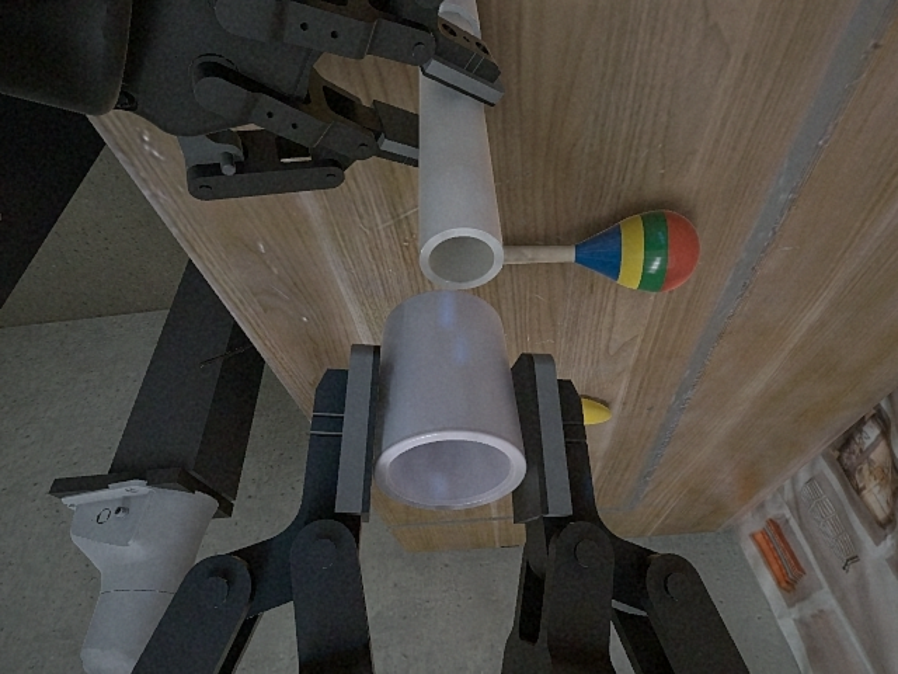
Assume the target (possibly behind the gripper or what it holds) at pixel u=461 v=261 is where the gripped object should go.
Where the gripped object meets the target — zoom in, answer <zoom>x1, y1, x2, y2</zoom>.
<zoom>260, 100, 640, 480</zoom>
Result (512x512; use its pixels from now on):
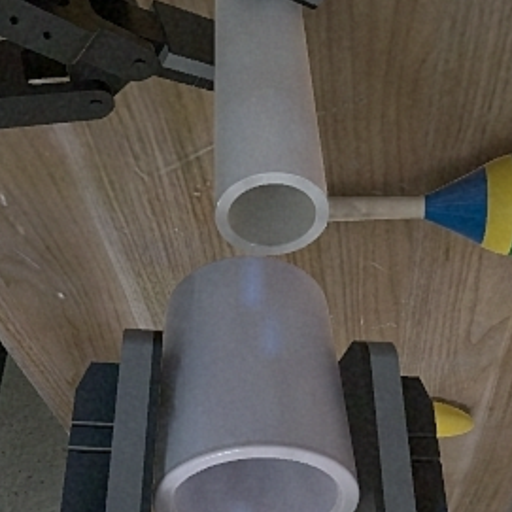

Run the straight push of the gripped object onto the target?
Not yet. Tilt the gripped object's tail end 8 degrees away from the camera, pivoting on its leading end. Move the gripped object 6.9 mm right. Then guide it straight on.
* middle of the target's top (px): [272, 217]
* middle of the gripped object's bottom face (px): [246, 316]
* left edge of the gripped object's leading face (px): [166, 321]
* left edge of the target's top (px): [214, 220]
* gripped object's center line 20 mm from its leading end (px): [250, 391]
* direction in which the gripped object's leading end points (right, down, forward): [-0.05, -0.71, 0.70]
